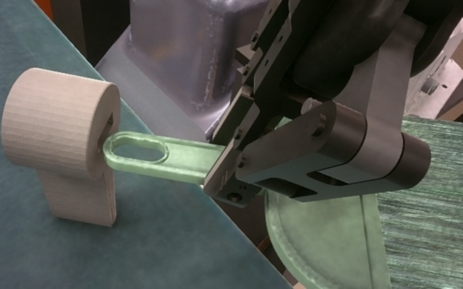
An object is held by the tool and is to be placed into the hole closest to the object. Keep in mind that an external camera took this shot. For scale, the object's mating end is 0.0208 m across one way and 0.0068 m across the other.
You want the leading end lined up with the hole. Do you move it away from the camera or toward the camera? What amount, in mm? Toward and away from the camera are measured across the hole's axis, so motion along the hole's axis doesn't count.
8.1 mm away

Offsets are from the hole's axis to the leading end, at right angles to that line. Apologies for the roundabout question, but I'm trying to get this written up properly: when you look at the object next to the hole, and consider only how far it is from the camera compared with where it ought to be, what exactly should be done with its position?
Move it farther from the camera

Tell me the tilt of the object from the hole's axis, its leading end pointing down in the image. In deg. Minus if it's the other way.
1.5

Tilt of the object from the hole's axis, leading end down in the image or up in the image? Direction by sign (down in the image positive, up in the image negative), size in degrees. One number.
1.5

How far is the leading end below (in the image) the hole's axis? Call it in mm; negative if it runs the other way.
7.4

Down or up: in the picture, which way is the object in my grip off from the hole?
down

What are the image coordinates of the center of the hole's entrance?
[105, 131]

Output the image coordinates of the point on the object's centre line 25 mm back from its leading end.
[156, 155]

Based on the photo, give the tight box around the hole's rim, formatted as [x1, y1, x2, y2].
[97, 111, 113, 153]

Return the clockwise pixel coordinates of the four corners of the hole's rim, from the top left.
[112, 111], [113, 122], [98, 153], [97, 142]

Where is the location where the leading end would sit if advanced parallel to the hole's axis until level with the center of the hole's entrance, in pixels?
[97, 145]
